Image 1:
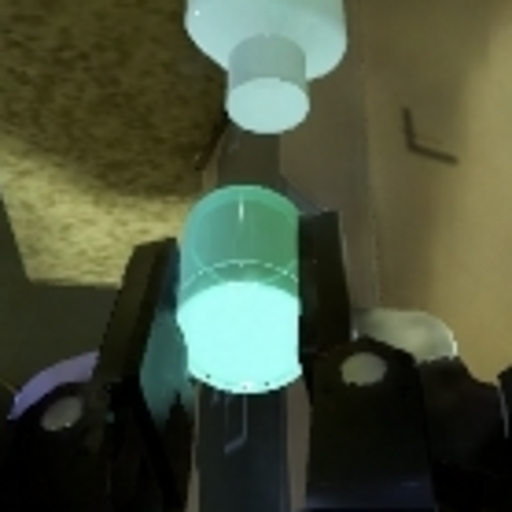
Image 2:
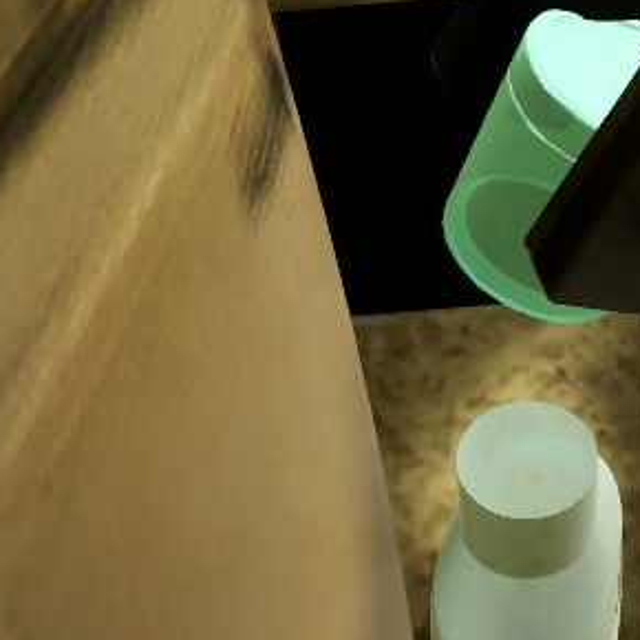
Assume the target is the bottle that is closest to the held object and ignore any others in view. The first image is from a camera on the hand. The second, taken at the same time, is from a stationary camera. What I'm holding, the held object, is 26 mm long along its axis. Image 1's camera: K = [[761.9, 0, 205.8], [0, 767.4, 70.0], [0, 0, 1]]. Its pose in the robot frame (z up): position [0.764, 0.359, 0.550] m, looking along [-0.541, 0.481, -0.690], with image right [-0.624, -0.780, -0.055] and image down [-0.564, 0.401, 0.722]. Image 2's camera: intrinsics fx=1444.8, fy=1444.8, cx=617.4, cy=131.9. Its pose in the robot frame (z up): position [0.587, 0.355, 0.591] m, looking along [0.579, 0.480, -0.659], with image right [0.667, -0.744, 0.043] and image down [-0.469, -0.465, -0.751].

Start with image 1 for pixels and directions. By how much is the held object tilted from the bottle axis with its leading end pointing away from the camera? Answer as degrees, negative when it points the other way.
21

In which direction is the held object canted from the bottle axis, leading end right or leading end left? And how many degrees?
1° left

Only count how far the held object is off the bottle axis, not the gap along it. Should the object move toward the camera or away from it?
away
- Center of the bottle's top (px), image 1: x=267, y=106
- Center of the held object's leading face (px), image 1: x=245, y=235
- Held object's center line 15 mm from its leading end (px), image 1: x=244, y=292
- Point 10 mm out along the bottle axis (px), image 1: x=267, y=143
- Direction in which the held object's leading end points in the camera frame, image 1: [0.05, -0.43, 0.90]
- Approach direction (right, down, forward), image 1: [0.05, -0.72, 0.69]
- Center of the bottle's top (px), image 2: x=527, y=457
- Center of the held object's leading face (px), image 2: x=537, y=247
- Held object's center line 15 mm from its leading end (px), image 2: x=589, y=149
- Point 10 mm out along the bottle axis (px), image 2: x=528, y=406
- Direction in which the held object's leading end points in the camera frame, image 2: [-0.39, 0.73, 0.56]
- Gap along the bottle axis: 32.7 mm
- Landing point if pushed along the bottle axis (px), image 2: x=536, y=429
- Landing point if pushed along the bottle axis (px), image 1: x=248, y=101
